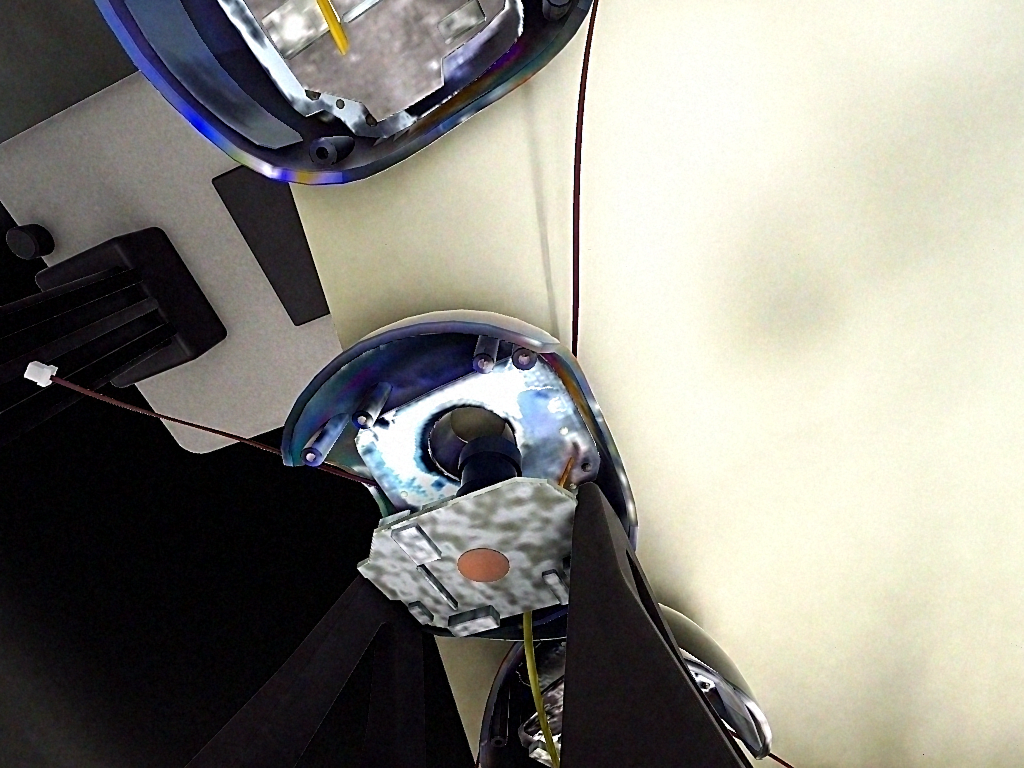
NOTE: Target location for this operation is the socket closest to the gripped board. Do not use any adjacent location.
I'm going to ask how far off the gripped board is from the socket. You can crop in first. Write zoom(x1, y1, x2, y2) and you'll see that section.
zoom(360, 360, 630, 630)
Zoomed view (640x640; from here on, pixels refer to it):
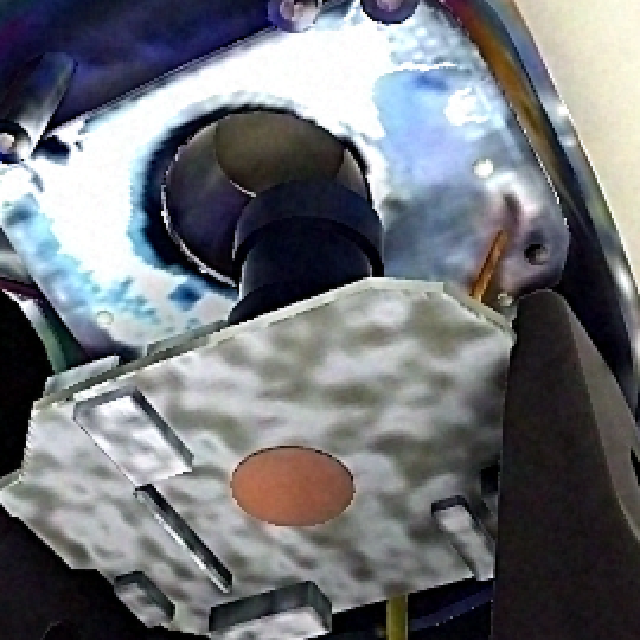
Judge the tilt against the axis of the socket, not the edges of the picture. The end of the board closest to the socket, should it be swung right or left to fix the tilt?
It should be swung right.
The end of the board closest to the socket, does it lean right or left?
It leans left.
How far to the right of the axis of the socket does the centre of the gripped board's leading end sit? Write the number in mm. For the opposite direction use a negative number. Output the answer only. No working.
5
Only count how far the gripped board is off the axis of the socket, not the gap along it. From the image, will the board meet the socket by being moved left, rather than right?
Yes
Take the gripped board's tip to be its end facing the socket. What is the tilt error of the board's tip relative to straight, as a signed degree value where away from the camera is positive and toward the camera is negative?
-9°
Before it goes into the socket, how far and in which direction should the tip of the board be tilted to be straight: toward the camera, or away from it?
9° away from the camera
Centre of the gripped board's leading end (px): (310, 232)
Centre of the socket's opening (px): (266, 206)
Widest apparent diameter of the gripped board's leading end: 146 px
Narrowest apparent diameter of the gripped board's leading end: 108 px
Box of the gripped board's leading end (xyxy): [237, 176, 383, 285]
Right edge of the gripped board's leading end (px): (383, 242)
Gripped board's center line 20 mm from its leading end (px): (300, 372)
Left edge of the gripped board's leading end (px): (237, 222)
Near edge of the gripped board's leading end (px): (322, 176)
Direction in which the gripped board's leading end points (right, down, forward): [0.02, -0.57, 0.82]
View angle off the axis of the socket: 32°
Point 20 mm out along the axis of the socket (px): (244, 311)
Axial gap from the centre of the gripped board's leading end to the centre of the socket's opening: 5 mm
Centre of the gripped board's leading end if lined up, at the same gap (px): (261, 230)
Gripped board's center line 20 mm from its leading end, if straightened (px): (293, 345)
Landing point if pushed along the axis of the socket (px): (314, 207)
